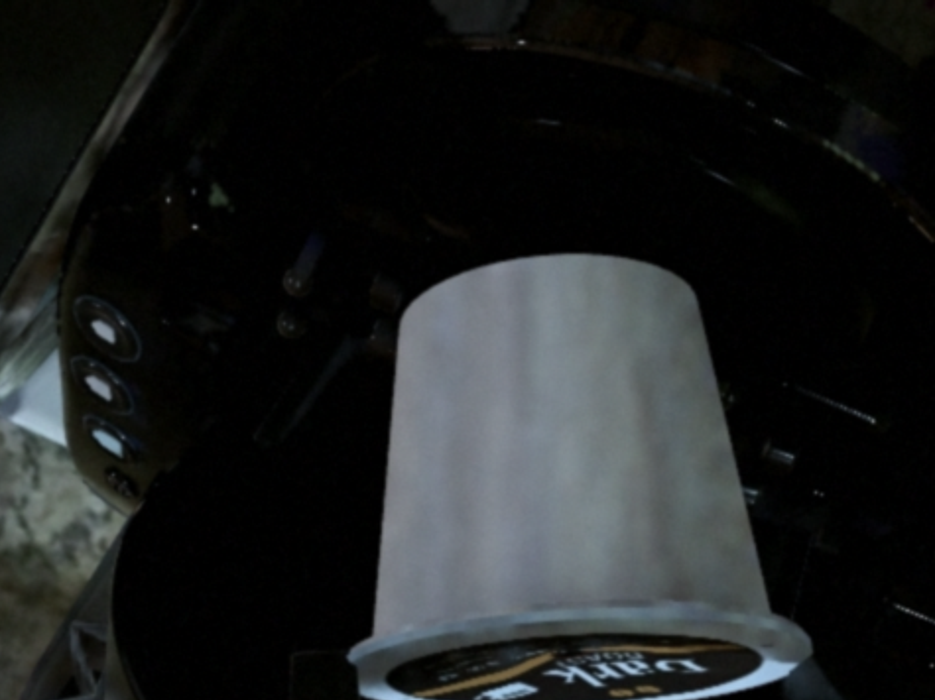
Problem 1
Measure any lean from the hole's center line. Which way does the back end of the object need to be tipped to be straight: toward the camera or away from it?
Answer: The back end needs to be tipped away from the camera.
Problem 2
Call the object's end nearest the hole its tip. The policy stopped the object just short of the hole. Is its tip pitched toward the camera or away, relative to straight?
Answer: Its tip is pitched away from the camera.
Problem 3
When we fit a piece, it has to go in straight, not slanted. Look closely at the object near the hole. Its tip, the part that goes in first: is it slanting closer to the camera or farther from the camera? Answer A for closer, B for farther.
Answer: B
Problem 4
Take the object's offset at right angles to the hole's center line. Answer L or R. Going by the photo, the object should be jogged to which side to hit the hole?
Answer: R
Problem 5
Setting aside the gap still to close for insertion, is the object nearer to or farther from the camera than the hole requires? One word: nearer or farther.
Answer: nearer
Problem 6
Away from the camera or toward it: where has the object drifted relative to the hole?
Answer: Toward it
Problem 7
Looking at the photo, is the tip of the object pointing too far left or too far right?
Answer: It's pointing too far left.
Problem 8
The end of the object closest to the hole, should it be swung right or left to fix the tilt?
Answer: It should be swung right.
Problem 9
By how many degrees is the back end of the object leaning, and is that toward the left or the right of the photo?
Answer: 26°, toward the right.
